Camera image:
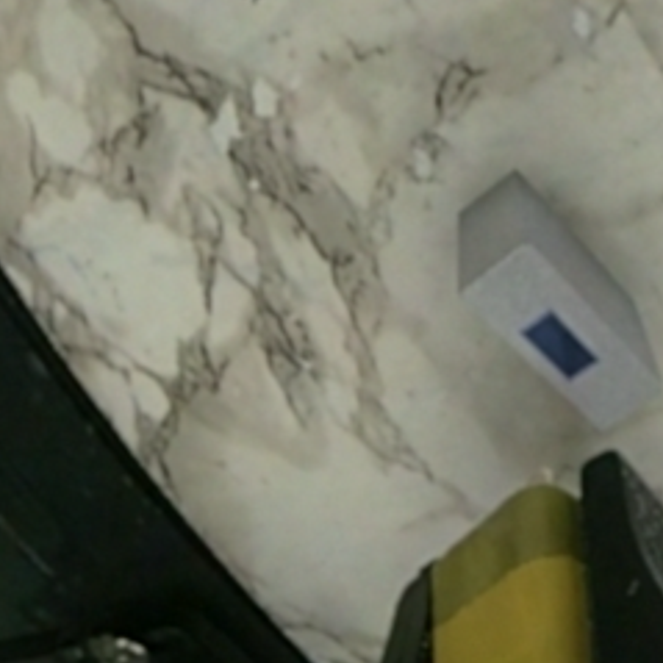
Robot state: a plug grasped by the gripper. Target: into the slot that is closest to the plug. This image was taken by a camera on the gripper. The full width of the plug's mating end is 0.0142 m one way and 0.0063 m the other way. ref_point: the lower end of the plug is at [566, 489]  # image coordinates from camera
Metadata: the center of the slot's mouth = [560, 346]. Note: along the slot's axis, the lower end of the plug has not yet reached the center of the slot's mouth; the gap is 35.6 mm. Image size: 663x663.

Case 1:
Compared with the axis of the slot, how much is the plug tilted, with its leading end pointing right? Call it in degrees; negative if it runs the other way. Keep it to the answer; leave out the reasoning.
0
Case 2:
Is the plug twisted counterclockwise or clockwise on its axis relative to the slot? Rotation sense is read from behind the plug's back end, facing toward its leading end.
counterclockwise
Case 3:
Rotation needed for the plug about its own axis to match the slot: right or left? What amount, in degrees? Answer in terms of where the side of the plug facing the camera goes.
right, 10°
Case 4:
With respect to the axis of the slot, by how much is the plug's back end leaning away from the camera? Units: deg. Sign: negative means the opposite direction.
1
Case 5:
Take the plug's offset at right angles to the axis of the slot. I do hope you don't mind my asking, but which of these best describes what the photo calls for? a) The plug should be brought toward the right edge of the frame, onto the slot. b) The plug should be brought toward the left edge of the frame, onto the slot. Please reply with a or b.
a
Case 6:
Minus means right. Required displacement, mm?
-3.5 mm
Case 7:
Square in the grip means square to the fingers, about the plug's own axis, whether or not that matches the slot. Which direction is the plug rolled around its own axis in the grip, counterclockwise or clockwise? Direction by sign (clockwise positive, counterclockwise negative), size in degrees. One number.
-9
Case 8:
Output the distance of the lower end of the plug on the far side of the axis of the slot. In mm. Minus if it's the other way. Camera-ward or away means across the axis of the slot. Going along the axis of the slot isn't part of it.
3.1
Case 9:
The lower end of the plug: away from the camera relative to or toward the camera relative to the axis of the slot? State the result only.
away
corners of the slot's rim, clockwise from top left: [521, 333], [551, 311], [598, 359], [568, 379]
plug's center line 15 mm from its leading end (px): [578, 561]
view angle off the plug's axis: 48°
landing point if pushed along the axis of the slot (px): [545, 362]
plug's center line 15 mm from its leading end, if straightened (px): [578, 559]
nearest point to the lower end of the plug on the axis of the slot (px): [585, 472]
